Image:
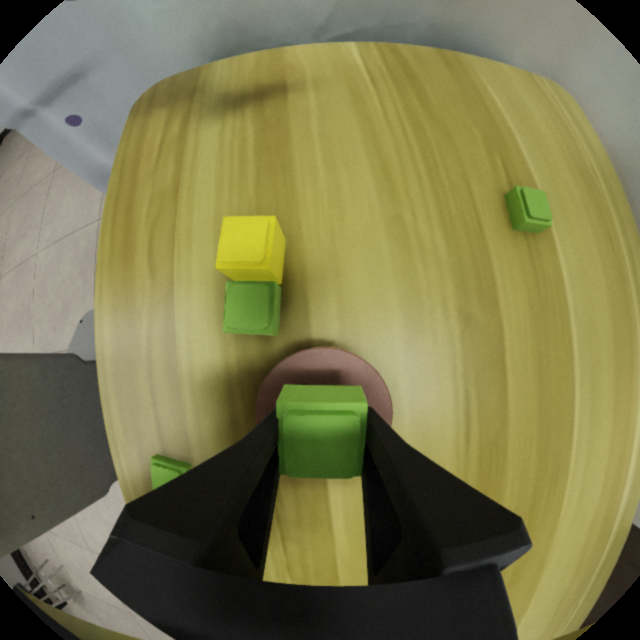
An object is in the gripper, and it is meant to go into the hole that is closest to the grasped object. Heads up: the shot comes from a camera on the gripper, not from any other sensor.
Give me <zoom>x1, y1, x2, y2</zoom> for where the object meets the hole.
<zoom>250, 310, 420, 480</zoom>
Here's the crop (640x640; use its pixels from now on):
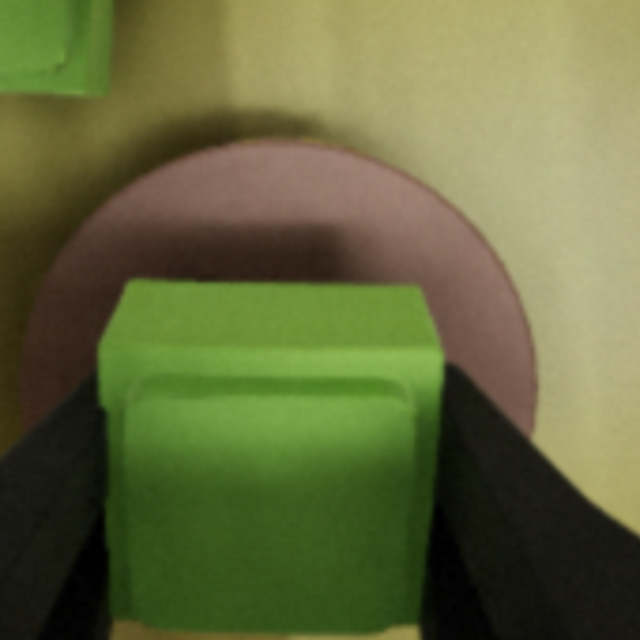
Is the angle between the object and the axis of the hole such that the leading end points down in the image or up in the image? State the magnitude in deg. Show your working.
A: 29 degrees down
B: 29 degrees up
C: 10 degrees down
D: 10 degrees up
Leading end at x=271, y=415
20 mm back along its center line: x=268, y=504
If it were straight, that would be at x=265, y=471
The difference has a component of 34.0 px down in the image
At about 9.74 px/mm, that's 34.0 / 9.74 = 3.5 mm
Its back end leans asin(3.5 / 20) = 10° that way, so its leading end points up in the image
So: D
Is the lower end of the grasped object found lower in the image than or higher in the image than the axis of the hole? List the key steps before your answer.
Leading end at x=271, y=415, hole at x=277, y=402
Gap along the axis ≈ 27.2 mm
Pushed straight in, it lands at x=277, y=362
Its miss has a component of 40.1 px up in the image
Scale that way ≈ 6.96 px/mm
Offset = 40.1 / 6.96 = 5.8 mm
So: Higher
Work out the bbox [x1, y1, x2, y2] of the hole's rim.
[153, 277, 405, 518]
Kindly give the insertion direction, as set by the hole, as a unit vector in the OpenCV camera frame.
[0.04, 0.08, 1.00]
